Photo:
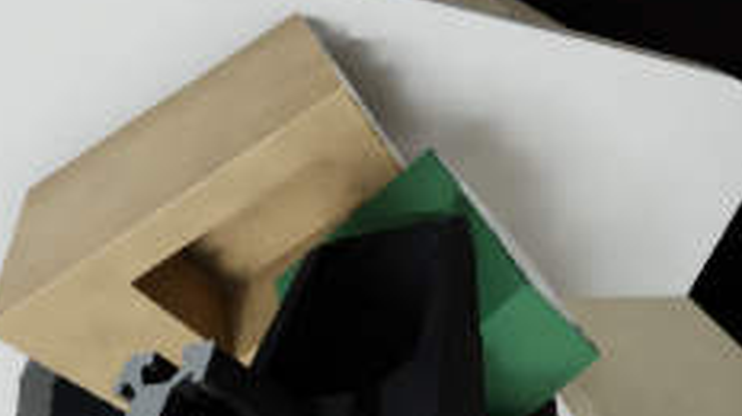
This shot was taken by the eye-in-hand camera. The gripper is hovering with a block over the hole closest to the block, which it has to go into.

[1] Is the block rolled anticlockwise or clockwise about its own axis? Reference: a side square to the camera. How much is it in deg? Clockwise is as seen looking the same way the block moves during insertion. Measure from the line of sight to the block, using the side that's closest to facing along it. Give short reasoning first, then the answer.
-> Across its leading end, its midline runs from (317, 310) to (465, 184)
Square to the camera, that would run from (301, 294) to (476, 203)
So it's rolled about 18° anticlockwise
Answer: 18° anticlockwise
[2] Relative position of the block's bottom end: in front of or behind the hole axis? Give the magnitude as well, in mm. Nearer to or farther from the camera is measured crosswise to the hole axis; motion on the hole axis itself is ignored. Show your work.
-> Leading end at (391, 247), hole at (277, 263)
Gap along the axis ≈ 10.4 mm
Pushed straight in, it lands at (375, 217)
Its miss has a component of 7.0 px toward the viewer
Scale that way ≈ 3.78 px/mm
Offset = 7.0 / 3.78 = 1.9 mm
Answer: 1.9 mm in front
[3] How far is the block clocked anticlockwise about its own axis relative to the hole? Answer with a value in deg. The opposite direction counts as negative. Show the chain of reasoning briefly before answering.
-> Across its leading end, its midline runs from (317, 310) to (465, 184)
Matched to the hole, that would run from (309, 303) to (471, 192)
So it's rolled about 8° anticlockwise
Answer: +8
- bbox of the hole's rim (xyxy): [128, 150, 402, 362]
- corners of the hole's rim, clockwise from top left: (128, 283), (325, 150), (402, 246), (234, 362)
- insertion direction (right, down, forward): [-0.37, -0.47, 0.80]
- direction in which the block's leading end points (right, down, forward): [-0.37, -0.48, 0.80]
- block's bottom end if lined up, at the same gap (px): (285, 298)
